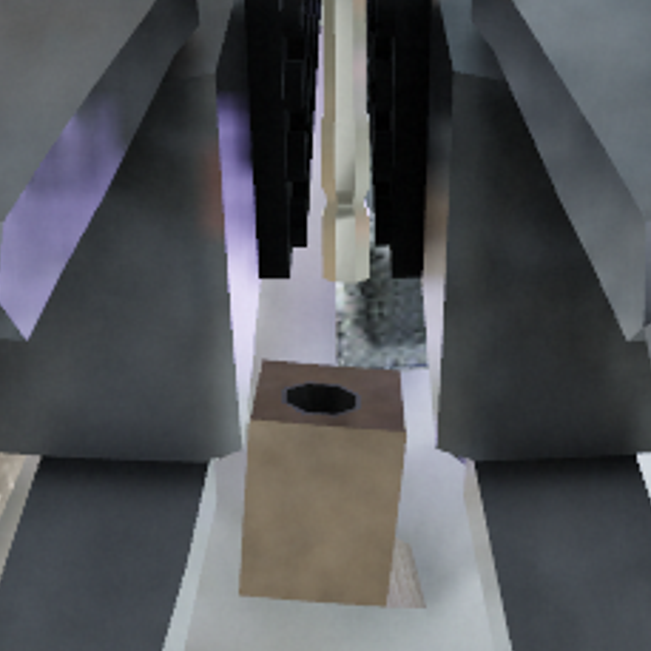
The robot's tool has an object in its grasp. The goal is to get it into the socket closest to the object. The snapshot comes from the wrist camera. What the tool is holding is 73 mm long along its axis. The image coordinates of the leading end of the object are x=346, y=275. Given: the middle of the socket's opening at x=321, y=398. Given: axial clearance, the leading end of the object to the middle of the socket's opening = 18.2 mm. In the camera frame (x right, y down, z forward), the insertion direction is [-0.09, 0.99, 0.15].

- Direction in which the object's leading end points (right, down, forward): [0.01, 0.99, 0.17]
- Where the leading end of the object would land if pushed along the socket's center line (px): x=334, y=404
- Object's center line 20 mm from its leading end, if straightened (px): x=359, y=120
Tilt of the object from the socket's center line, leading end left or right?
Right
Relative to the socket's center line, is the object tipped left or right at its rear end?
Left
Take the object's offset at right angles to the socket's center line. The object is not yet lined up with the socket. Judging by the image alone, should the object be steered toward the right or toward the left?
Toward the left
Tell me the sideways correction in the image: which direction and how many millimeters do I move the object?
Left, 1.8 mm
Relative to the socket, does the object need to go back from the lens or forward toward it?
Back from the lens, 1.6 mm.
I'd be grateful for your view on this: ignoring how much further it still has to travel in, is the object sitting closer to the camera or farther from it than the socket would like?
closer
